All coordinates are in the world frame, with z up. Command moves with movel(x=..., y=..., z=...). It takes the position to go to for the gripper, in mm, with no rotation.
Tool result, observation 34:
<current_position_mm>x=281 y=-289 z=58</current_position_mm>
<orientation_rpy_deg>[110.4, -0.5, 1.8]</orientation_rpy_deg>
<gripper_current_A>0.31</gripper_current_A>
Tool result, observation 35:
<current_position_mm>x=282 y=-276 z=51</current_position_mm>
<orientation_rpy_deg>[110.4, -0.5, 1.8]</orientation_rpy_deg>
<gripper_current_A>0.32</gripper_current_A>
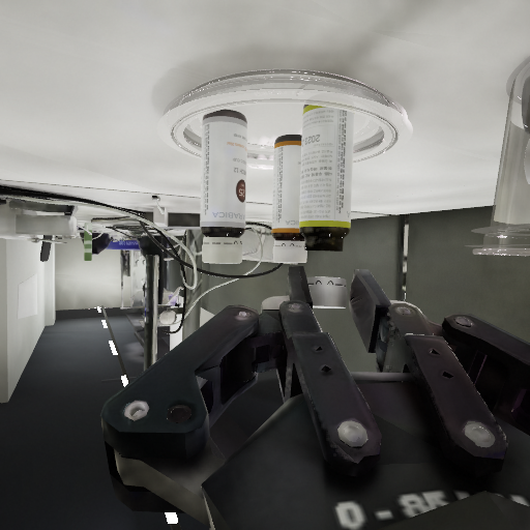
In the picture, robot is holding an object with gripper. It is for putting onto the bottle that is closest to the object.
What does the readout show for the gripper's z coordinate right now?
51 mm
